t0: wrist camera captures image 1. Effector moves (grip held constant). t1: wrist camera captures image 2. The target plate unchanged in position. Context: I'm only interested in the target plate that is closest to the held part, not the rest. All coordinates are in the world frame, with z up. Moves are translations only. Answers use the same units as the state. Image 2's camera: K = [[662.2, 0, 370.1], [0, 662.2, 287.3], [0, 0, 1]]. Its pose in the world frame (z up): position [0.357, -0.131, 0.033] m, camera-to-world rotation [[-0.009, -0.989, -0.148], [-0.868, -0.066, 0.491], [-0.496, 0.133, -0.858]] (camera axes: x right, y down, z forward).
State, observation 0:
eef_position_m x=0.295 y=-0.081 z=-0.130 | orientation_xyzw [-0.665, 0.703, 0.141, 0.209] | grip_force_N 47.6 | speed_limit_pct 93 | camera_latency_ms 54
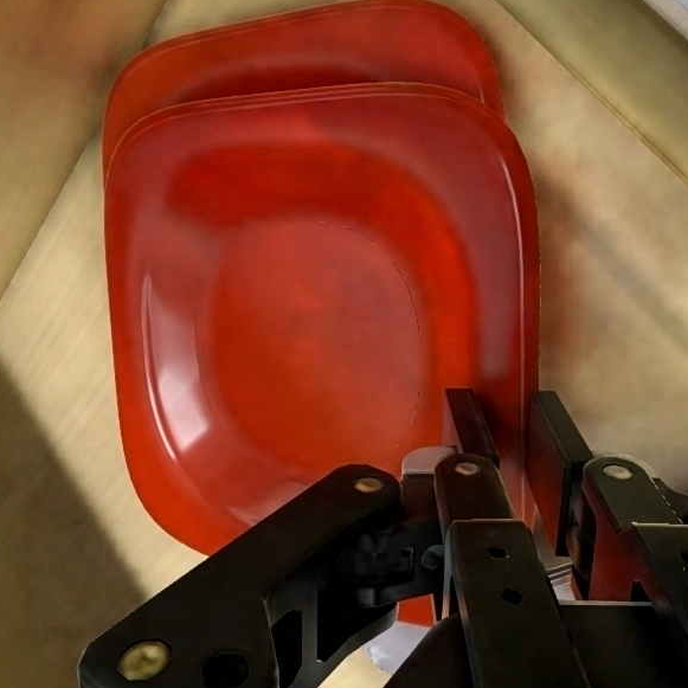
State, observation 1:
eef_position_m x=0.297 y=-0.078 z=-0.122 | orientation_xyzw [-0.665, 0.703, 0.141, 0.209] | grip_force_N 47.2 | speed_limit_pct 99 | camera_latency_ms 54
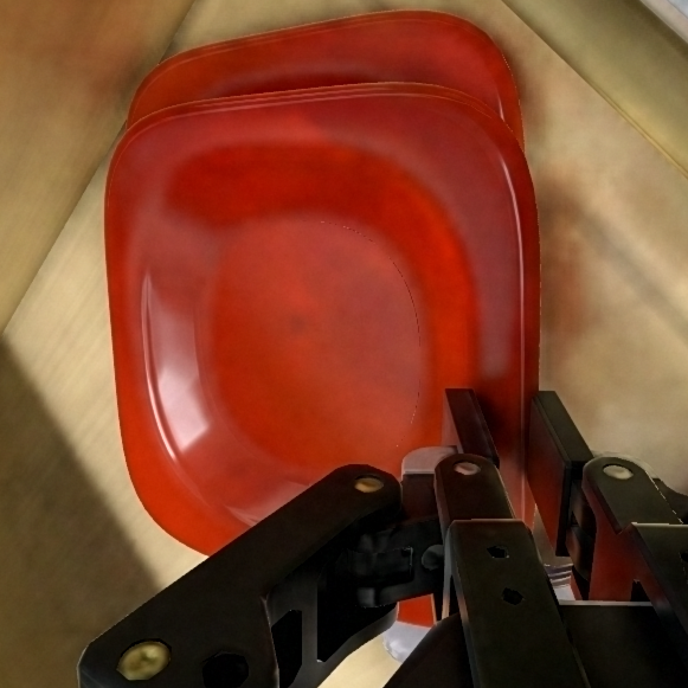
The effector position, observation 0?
x=0.295 y=-0.081 z=-0.130
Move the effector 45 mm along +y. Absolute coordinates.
x=0.297 y=-0.033 z=-0.122
